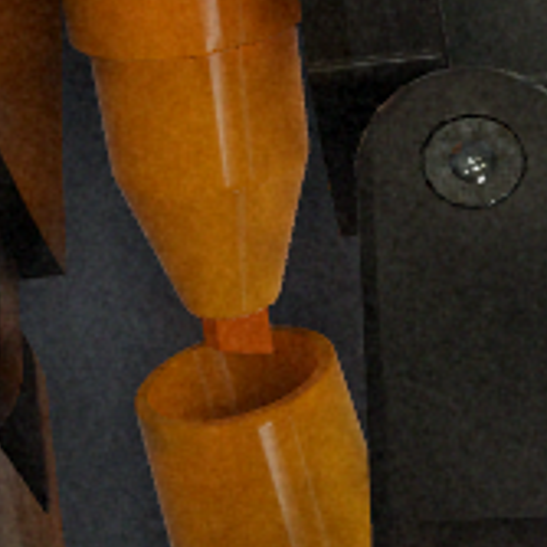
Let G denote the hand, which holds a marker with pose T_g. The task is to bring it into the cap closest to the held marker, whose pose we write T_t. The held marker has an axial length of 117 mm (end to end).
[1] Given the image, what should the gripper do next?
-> Tilt the marker's back end 7° to the left, pivoting on its leading end. Shift the marker 6.6 mm further from the camera. Then guide it straight in.

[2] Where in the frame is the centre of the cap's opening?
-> (233, 374)

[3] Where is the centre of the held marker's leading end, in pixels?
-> (247, 358)

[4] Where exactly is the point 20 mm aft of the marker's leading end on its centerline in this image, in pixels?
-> (209, 102)

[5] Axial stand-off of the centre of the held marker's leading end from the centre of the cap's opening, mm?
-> 4.1 mm

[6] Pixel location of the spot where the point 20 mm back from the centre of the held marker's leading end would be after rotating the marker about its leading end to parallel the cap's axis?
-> (174, 108)

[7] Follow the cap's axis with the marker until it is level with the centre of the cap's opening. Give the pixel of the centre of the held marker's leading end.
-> (261, 407)
